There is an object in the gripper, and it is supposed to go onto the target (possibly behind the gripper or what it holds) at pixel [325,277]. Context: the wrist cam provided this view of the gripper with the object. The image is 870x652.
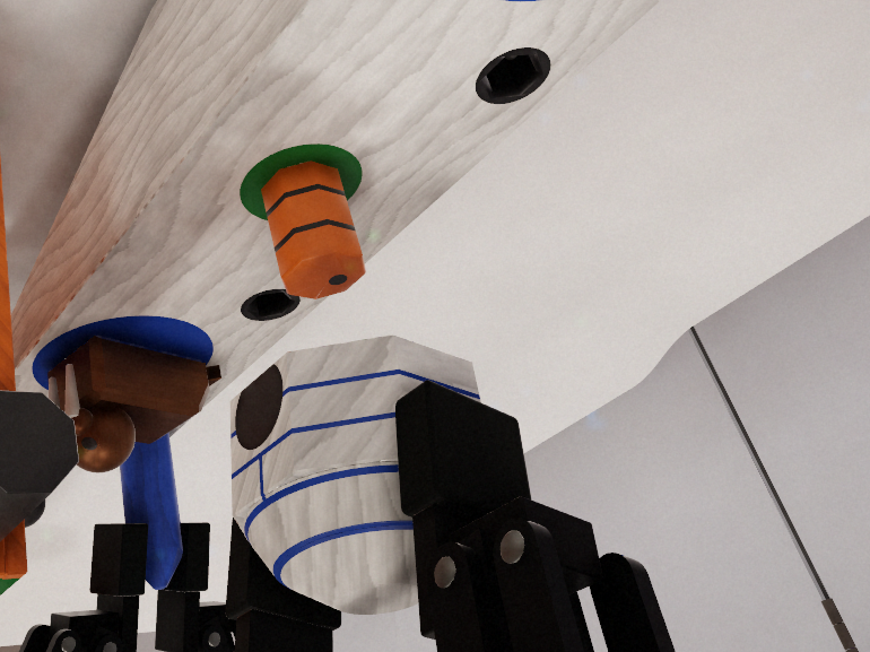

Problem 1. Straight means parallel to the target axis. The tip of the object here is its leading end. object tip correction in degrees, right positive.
-7
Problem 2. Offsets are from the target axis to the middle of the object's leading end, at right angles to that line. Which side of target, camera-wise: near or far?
Near.
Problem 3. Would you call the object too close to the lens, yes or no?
Yes
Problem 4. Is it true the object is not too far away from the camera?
Yes
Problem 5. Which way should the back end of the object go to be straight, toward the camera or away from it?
Away from the camera, by 7°.
